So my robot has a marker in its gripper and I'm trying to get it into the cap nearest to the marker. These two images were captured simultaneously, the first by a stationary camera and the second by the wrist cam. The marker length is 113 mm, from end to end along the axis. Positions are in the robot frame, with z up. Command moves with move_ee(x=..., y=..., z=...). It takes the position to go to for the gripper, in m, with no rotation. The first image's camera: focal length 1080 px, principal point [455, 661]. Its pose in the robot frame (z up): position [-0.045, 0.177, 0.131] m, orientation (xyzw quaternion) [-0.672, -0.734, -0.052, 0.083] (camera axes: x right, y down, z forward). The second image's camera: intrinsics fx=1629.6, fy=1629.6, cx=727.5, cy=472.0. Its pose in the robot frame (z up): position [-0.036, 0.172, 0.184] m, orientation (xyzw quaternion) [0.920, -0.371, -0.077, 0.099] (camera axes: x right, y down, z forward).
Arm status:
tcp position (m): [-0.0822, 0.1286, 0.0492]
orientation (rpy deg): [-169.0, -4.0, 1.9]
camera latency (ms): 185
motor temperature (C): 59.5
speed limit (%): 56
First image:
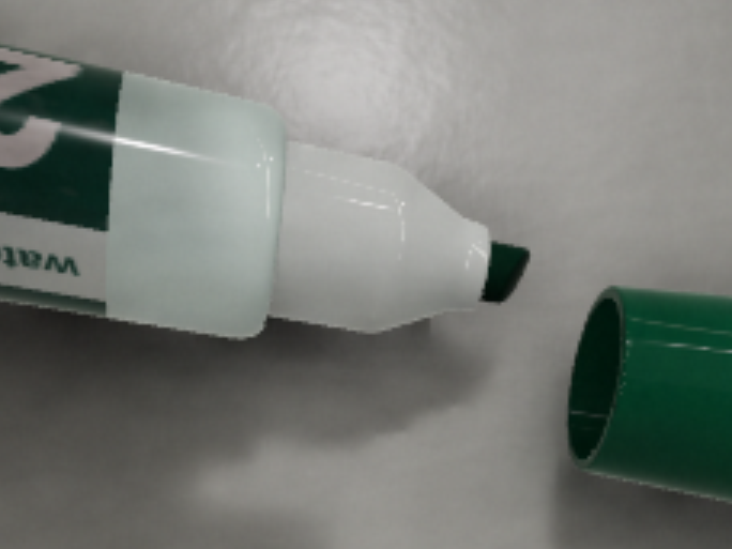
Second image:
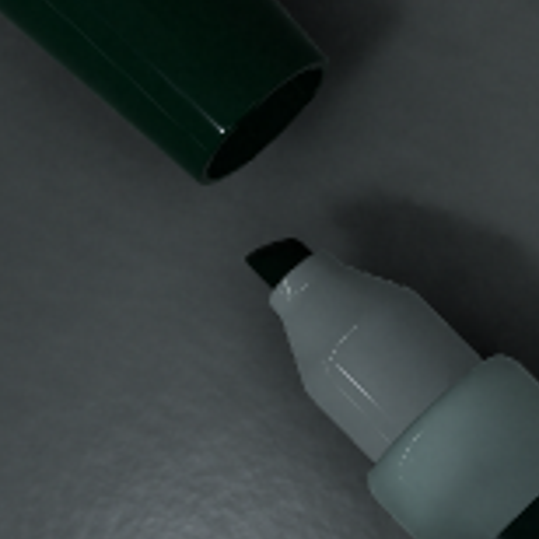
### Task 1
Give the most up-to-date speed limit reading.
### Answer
56%
